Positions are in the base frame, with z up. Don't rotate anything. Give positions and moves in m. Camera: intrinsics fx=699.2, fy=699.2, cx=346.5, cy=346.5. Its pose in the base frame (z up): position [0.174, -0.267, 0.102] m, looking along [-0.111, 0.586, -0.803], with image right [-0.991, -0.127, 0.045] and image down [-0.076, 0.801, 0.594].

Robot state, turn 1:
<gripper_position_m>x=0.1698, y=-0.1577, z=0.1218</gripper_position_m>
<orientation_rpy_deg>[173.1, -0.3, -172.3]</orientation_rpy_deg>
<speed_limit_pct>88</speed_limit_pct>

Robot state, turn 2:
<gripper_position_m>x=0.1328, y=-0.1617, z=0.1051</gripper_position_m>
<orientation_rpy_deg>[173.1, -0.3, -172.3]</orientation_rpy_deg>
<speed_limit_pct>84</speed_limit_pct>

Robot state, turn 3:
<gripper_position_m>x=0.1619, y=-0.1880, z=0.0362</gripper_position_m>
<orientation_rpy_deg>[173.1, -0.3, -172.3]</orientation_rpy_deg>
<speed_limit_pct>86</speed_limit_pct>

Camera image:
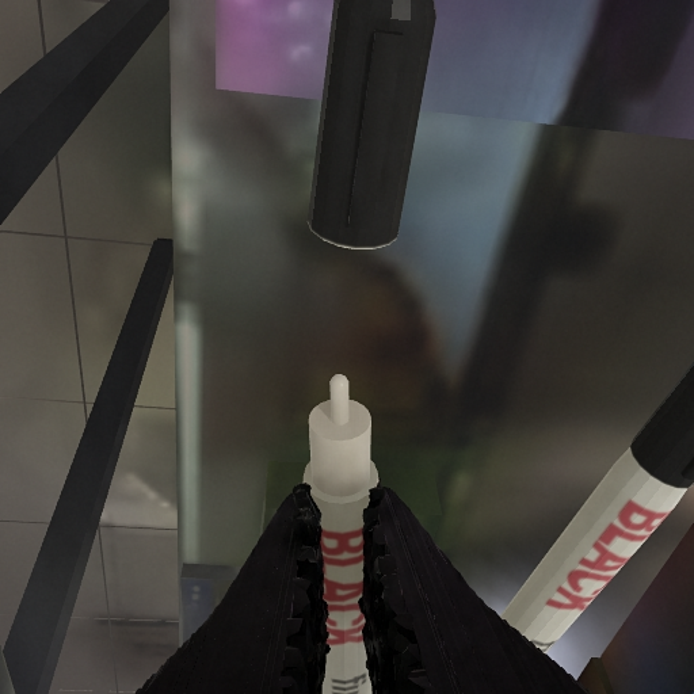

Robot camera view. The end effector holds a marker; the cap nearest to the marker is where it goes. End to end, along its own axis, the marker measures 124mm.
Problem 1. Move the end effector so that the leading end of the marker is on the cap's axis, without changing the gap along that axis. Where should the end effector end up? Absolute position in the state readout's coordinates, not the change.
x=0.1617, y=-0.1881, z=0.0267
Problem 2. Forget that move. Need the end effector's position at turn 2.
x=0.1328, y=-0.1617, z=0.1051
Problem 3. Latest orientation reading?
[173.1, -0.3, -172.3]
